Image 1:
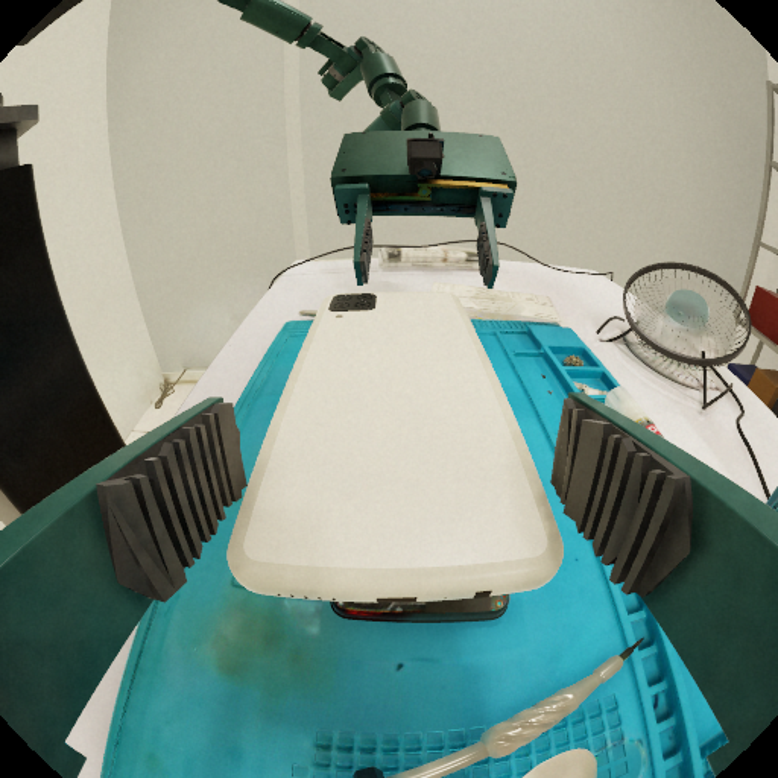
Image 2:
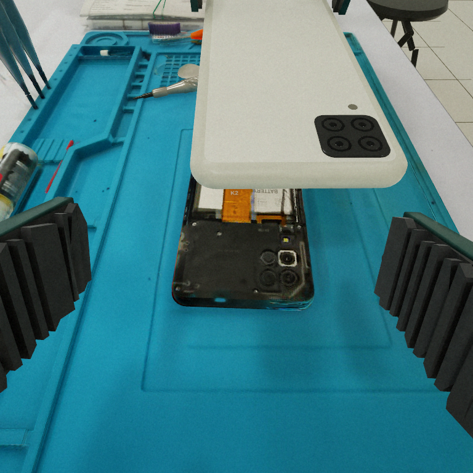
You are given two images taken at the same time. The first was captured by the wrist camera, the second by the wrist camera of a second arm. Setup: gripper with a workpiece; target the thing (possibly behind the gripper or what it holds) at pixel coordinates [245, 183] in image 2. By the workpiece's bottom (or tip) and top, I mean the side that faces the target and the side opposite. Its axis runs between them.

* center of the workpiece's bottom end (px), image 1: [392, 382]
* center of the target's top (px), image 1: [420, 466]
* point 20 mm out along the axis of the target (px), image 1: [422, 439]
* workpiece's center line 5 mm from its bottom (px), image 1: [392, 371]
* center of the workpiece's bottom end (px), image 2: [277, 69]
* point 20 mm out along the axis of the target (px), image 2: [246, 159]
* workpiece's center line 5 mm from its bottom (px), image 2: [278, 59]
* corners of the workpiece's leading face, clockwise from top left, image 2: [206, 6], [322, 6], [408, 188], [189, 190]
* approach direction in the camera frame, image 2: [-0.01, 0.57, 0.82]
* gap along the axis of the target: 65.0 mm
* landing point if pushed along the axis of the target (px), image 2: [265, 166]
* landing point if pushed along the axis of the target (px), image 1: [393, 490]
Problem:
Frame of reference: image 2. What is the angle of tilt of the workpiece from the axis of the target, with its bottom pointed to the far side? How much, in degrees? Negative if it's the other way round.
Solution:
0
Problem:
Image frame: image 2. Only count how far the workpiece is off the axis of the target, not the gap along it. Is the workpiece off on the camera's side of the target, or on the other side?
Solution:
the other side
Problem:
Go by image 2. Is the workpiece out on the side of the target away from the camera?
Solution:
Yes
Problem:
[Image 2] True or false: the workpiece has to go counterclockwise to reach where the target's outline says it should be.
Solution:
False.
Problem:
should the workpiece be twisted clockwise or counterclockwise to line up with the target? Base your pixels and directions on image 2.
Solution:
clockwise
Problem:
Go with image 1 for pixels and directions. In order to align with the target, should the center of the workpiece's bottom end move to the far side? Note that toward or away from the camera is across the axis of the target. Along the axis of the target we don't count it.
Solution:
yes
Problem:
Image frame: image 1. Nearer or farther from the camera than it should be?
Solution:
nearer
